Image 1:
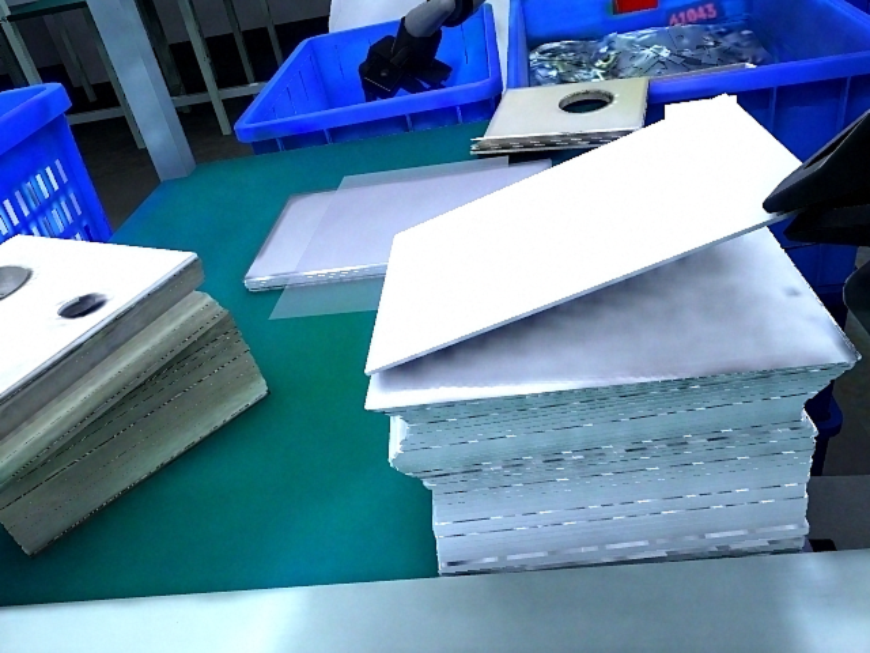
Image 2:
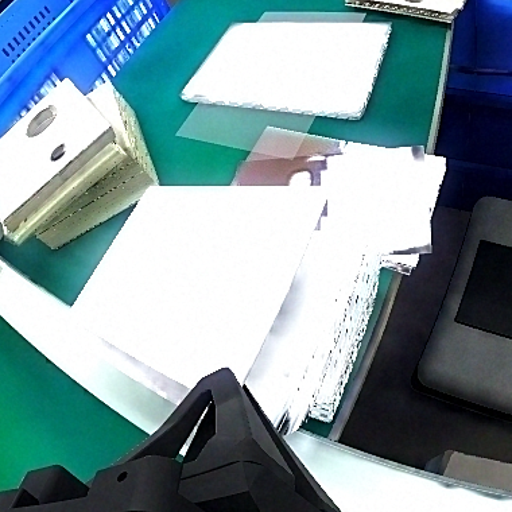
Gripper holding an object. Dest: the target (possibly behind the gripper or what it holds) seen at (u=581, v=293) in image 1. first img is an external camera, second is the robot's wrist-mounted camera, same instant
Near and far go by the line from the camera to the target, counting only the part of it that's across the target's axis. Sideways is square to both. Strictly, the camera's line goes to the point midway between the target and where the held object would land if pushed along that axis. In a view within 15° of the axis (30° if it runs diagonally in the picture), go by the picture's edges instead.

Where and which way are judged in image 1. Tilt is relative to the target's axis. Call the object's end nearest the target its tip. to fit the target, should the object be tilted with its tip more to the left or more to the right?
left
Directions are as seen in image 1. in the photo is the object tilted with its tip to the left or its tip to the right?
right
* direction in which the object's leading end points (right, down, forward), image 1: [0.43, 0.78, 0.46]
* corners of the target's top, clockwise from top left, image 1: x=396, y=249, x=752, y=202, x=862, y=360, x=362, y=410
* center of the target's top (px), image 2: x=190, y=303
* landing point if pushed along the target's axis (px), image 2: x=195, y=283
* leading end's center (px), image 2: x=177, y=267
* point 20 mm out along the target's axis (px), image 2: x=174, y=291
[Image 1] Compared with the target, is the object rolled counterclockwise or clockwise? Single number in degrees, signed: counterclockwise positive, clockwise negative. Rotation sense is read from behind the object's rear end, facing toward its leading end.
1
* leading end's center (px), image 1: x=563, y=223
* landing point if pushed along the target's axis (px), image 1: x=568, y=277
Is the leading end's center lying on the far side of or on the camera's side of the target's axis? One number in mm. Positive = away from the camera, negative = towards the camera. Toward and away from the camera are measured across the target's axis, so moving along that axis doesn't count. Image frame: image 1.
12.3
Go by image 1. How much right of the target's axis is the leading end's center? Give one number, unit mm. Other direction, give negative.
-4.4
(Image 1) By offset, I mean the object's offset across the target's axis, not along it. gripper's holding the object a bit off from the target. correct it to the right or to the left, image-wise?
to the right
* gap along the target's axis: 23.6 mm
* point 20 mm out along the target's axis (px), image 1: x=578, y=246
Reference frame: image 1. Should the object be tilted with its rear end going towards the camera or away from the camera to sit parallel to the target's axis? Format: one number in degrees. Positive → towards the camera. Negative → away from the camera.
1
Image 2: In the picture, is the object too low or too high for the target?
It's too high in the picture.
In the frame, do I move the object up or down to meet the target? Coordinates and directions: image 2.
down
